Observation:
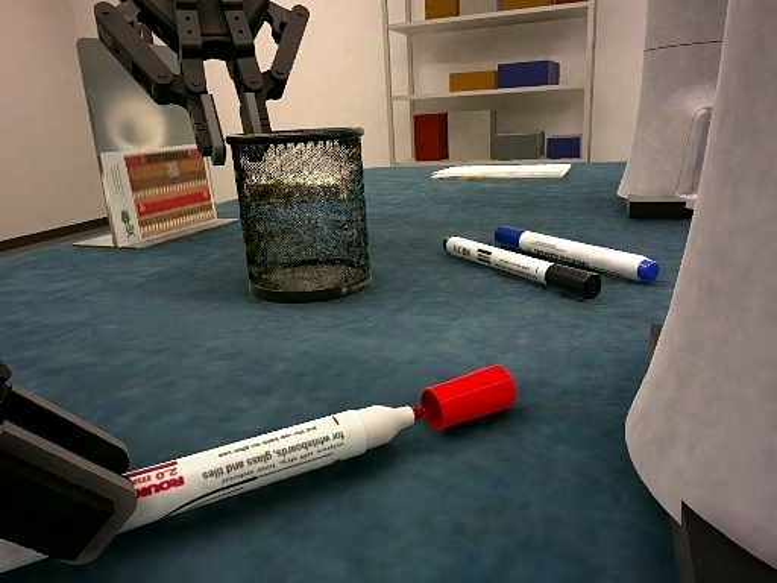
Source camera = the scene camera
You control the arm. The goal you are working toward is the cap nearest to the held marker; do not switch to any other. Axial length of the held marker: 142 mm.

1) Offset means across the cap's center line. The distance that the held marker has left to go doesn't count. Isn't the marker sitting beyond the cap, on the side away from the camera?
No
